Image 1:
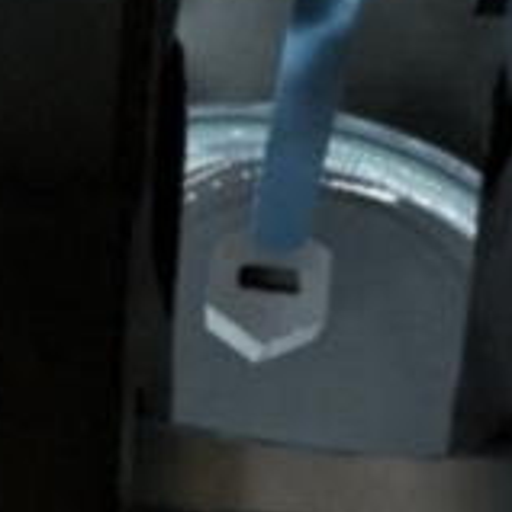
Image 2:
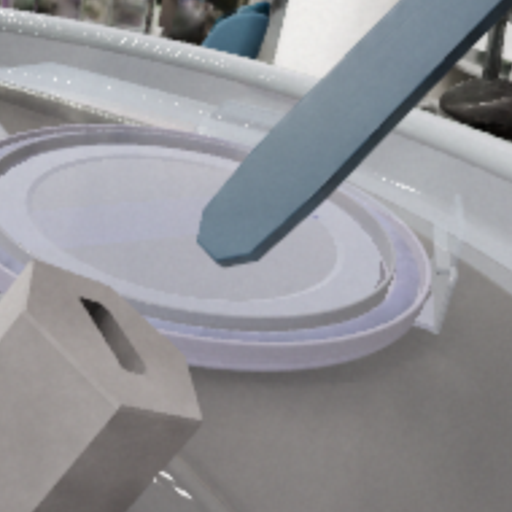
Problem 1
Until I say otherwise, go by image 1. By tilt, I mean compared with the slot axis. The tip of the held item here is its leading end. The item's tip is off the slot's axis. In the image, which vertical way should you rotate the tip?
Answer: Up
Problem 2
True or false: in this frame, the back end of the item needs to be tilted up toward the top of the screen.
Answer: False
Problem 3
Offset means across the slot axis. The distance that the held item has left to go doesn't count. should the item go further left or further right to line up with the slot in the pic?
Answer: further left
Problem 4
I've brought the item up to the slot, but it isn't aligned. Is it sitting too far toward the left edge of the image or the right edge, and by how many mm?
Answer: The right edge, 0.8 mm
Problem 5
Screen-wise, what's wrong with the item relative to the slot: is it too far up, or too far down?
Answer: It's too far up on the screen.
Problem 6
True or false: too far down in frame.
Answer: False
